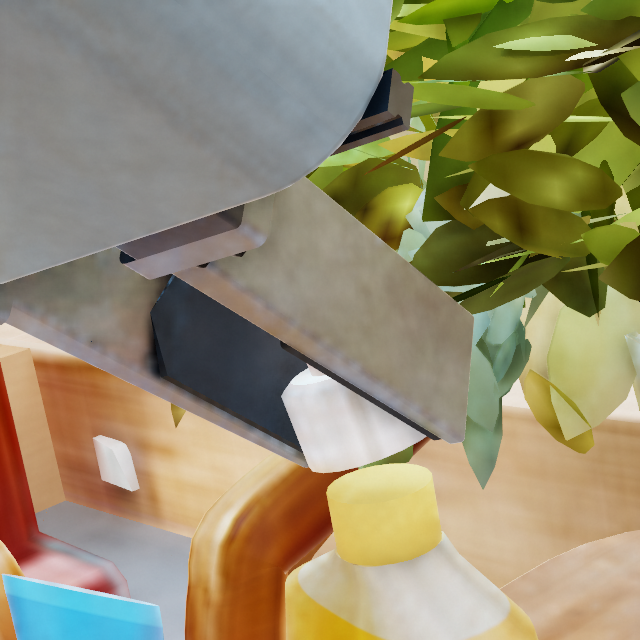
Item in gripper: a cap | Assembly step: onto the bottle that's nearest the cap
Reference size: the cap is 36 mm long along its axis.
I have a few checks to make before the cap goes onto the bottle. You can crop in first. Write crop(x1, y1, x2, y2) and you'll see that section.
crop(290, 380, 530, 620)
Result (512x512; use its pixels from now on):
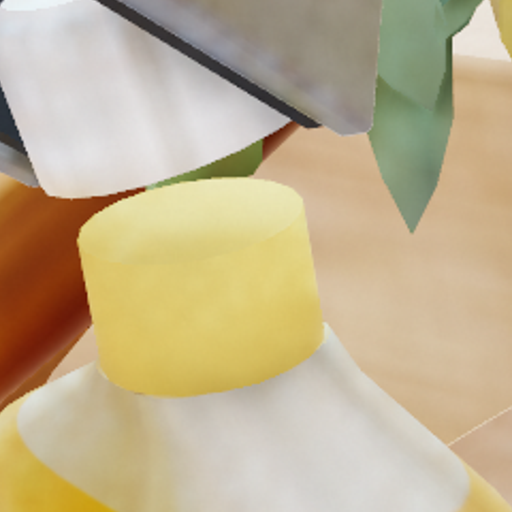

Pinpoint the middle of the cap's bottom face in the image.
[182, 132]

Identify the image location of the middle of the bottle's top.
[190, 220]

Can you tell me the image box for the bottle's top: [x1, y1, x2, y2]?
[79, 178, 301, 264]

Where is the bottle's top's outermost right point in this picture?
[303, 200]

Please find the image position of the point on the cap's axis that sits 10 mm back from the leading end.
[147, 43]

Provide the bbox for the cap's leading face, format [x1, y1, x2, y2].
[43, 70, 323, 198]

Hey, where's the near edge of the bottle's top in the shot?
[197, 260]

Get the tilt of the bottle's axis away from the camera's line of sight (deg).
70°

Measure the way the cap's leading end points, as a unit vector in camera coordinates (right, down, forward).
[0.36, 0.92, 0.15]

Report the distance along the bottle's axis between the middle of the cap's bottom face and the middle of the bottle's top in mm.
15.6 mm

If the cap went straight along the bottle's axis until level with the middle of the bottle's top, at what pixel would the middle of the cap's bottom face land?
[207, 273]

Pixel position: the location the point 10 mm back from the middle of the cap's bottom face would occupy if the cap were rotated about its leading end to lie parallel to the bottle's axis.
[165, 40]

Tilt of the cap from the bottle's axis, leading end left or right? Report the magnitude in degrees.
right, 11°

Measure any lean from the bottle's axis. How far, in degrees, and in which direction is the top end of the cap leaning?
11° to the left

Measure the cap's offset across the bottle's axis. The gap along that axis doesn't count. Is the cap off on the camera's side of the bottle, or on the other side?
the camera's side

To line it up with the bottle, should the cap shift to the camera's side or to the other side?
the other side

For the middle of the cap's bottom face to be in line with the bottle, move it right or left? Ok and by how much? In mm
left, 0.8 mm

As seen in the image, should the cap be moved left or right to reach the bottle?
Left

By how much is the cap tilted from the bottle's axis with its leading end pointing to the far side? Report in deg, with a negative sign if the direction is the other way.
-4

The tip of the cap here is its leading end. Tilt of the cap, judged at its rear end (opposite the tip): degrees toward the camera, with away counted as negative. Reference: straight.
-4°

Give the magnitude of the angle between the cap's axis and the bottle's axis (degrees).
11°
